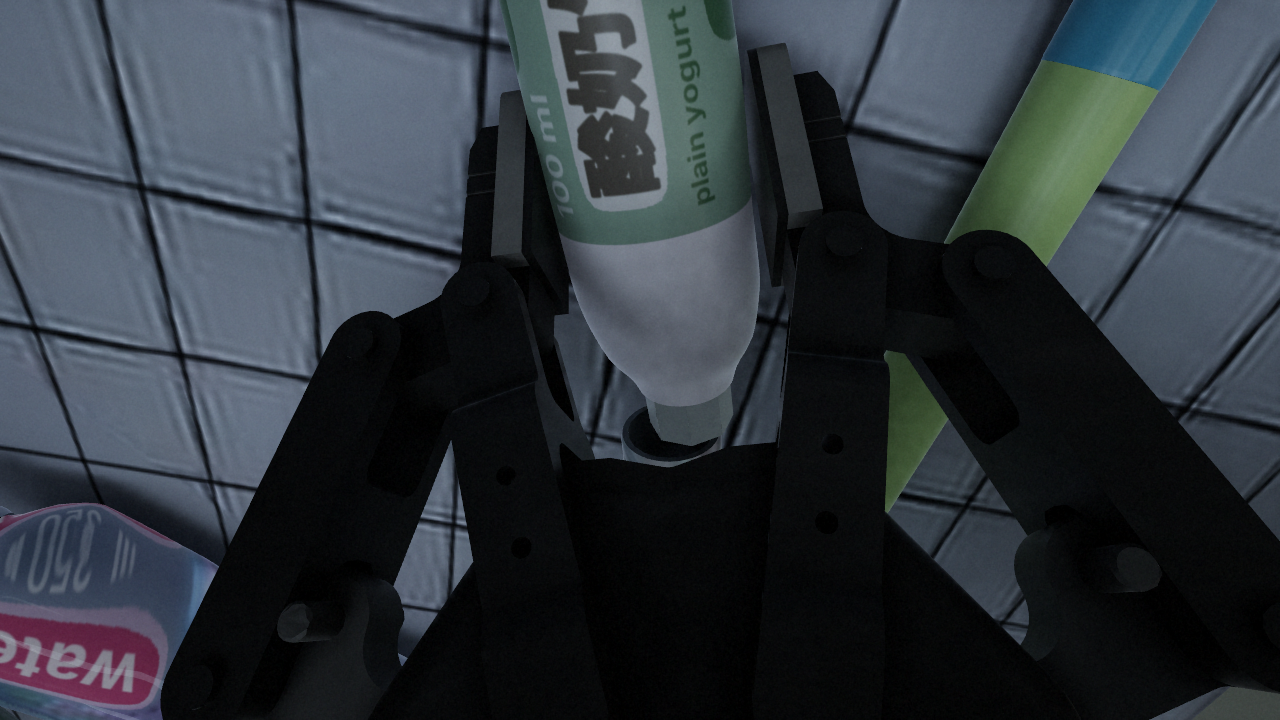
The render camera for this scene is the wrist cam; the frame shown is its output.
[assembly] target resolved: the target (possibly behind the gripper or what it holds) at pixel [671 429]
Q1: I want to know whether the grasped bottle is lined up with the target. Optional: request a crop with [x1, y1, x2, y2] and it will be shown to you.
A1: [470, 60, 950, 540]
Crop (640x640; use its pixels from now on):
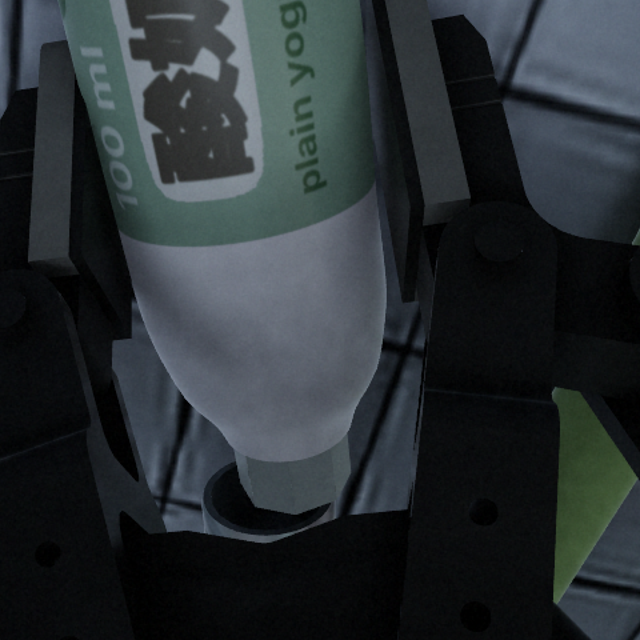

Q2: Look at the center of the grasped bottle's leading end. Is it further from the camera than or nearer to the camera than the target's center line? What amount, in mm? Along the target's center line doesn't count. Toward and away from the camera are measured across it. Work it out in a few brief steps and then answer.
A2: Leading end at x=295, y=478, target at x=268, y=493
Gap along the axis ≈ 5.1 mm
Pushed straight in, it lands at x=296, y=500
Its miss has a component of 8.6 px nearer to the camera
Scale that way ≈ 3.34 px/mm
Offset = 8.6 / 3.34 = 2.6 mm
Answer: 2.6 mm nearer

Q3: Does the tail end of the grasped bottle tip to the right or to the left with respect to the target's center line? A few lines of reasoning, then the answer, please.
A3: Leading end at x=295, y=478
50 mm back along its center line: x=251, y=217
If it were straight, that would be at x=281, y=209
The difference has a component of 30.4 px to the left
At about 6.73 px/mm, that's 30.4 / 6.73 = 4.5 mm
Its tail end leans asin(4.5 / 50) = 5° that way, so its leading end points to the right
Answer: left

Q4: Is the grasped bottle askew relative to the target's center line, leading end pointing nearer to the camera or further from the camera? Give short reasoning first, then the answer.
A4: Leading end at x=295, y=478
50 mm back along its center line: x=251, y=217
If it were straight, that would be at x=281, y=209
The difference has a component of 3.6 px nearer to the camera
At about 2.16 px/mm, that's 3.6 / 2.16 = 1.7 mm
Its tail end leans asin(1.7 / 50) = 2° that way, so its leading end points further from the camera
Answer: further

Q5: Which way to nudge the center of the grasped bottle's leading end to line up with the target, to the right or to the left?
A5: left

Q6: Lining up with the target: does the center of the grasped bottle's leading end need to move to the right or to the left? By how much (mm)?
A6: 5.2 mm left
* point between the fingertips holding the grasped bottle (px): x=238, y=91
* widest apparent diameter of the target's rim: 114 px
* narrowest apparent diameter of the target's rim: 70 px
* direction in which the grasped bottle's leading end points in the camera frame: [0.18, 0.83, 0.54]
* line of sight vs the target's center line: 52°
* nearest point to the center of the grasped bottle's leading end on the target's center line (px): x=266, y=471
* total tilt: 6°
